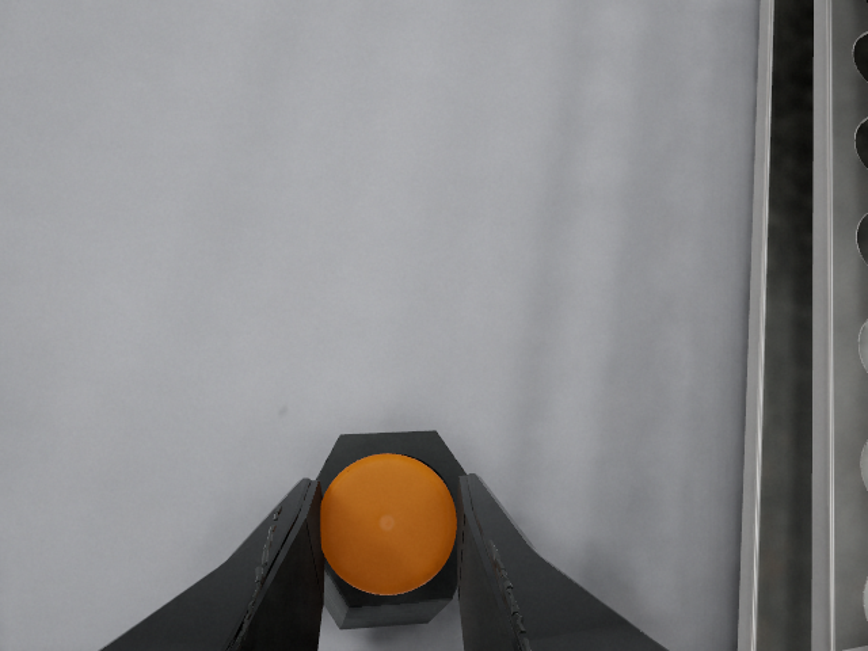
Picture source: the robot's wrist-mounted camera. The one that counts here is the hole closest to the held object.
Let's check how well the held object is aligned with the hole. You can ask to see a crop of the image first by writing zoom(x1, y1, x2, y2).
zoom(210, 371, 490, 651)
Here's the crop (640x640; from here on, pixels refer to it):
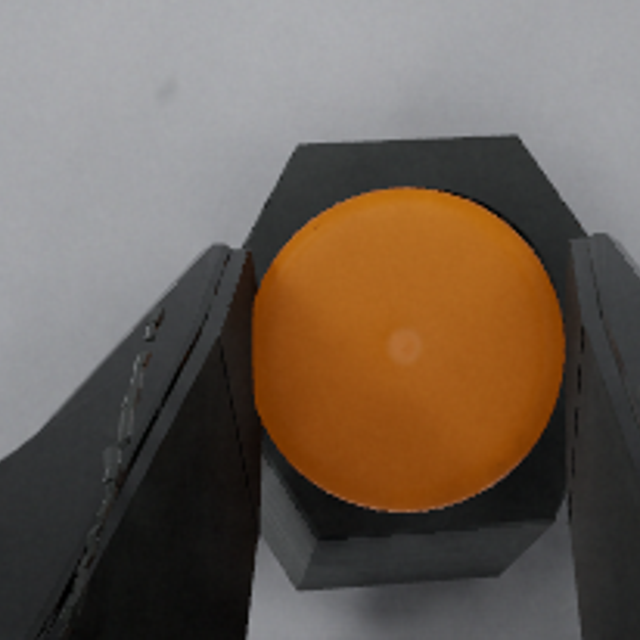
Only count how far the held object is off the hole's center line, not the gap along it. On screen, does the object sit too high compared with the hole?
No
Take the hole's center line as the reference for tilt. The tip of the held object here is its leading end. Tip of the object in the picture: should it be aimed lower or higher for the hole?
lower
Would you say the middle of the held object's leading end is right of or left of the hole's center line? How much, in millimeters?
left, 2.1 mm
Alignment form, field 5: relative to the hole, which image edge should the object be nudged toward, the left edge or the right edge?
Right edge
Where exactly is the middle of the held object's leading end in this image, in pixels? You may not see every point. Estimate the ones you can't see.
(412, 352)
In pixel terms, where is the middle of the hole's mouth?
(422, 327)
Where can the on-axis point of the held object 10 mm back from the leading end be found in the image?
(404, 346)
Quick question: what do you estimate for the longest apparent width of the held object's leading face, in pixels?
310 px
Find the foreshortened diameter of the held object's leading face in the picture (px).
301 px
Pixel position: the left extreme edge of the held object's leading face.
(260, 348)
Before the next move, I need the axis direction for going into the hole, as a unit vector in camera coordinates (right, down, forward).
[-0.14, 0.41, 0.90]
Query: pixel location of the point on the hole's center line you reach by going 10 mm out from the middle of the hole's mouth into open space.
(436, 295)
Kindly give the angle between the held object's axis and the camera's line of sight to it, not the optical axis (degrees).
3°
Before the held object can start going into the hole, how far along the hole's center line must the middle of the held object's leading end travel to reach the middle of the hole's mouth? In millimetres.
Unclear when looking along the axis: about 0 to 17 mm. A side view would settle it.
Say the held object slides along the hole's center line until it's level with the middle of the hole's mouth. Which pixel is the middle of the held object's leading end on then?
(393, 394)
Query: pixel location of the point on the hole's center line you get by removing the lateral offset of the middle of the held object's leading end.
(443, 279)
